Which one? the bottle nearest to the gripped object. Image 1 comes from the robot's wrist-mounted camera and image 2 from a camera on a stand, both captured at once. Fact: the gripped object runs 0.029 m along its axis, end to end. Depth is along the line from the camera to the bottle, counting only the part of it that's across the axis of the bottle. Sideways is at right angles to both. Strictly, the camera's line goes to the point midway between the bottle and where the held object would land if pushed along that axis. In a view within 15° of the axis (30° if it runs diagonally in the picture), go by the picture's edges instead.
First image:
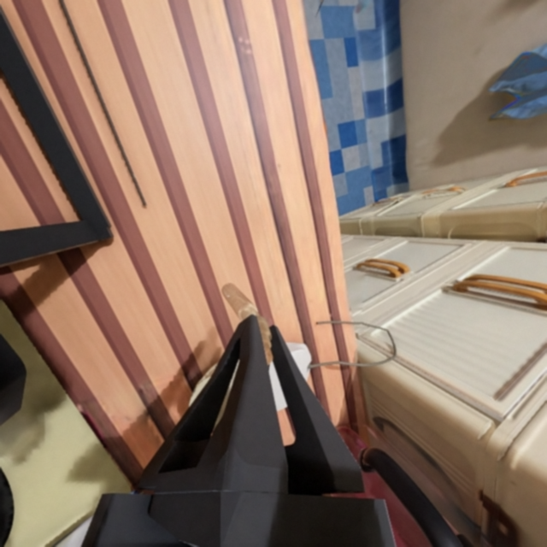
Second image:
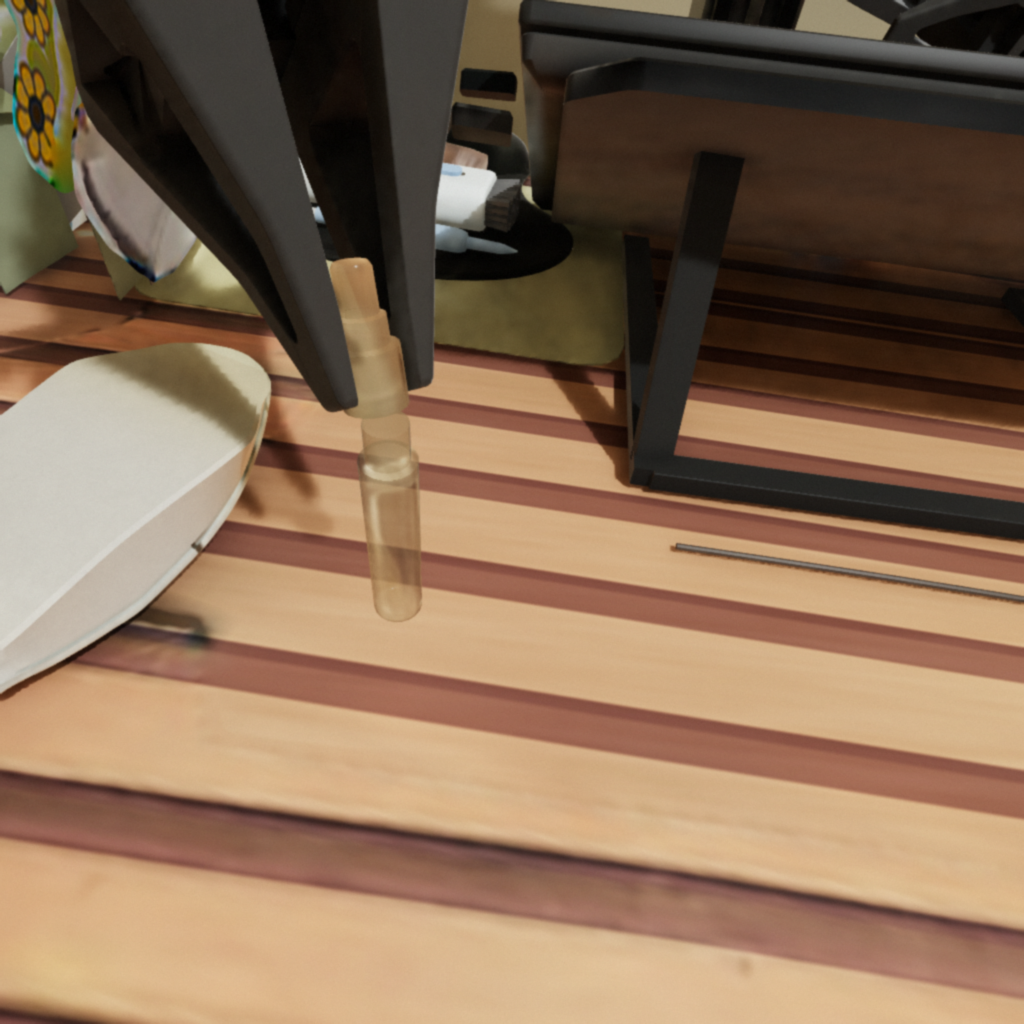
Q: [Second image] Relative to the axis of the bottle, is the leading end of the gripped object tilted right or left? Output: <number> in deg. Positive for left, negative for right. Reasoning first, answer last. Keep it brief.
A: Leading end at (376, 404)
20 mm back along its center line: (359, 310)
If it were straight, that would be at (370, 320)
The difference has a component of 10.9 px left
At about 5.32 px/mm, that's 10.9 / 5.32 = 2.0 mm
Its tail end leans asin(2.0 / 20) = 6° that way, so its leading end points right
So: -6
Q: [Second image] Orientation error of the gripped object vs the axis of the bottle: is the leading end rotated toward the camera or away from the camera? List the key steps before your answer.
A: If it were straight, the gripped object would be seen about 52° from end-on
It's seen about 67° from end-on
Its tail end leans 67 - 52 = 15° away from the camera, so its leading end points toward the camera
So: toward
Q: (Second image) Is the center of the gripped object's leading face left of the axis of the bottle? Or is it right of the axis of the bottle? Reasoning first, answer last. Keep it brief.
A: Leading end at (376, 404), bottle at (385, 422)
Gap along the axis ≈ 4.5 mm
Pushed straight on, it lands at (377, 421)
Its miss has a component of 7.6 px left
Scale that way ≈ 4.69 px/mm
Offset = 7.6 / 4.69 = 1.6 mm
So: left
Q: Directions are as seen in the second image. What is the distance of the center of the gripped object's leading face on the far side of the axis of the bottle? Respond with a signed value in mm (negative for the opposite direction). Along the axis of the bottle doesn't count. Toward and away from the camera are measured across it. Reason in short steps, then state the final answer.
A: The second image: leading end at (376, 404), bottle at (385, 422)
The first image: leading end at (255, 325), bottle at (253, 319)
Let g be the gap along the axis, d the offset away from the second image's camera, and s the offset to the right in the second image
s ≈ -1.6 mm
In the second image it looks 3.9 mm out along the axis: 0.77 g + 0.63 d = 3.9
In the first image it looks -0.7 mm across the axis (right is positive): -1.0 d + 0.03 s = -0.7
Solving: g = 4.5 mm, d = 0.7 mm
So: +0.7
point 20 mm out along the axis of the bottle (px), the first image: (264, 333)
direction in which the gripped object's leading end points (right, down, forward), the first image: [-0.24, -0.43, 0.87]
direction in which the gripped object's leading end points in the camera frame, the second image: [0.05, 0.83, 0.55]
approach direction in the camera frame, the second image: [-0.09, 0.68, 0.73]
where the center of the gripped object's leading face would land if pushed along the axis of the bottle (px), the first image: (253, 322)
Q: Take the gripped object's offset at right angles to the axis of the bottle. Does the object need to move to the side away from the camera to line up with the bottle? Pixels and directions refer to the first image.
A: No
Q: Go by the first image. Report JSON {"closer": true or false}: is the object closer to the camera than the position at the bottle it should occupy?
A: {"closer": false}
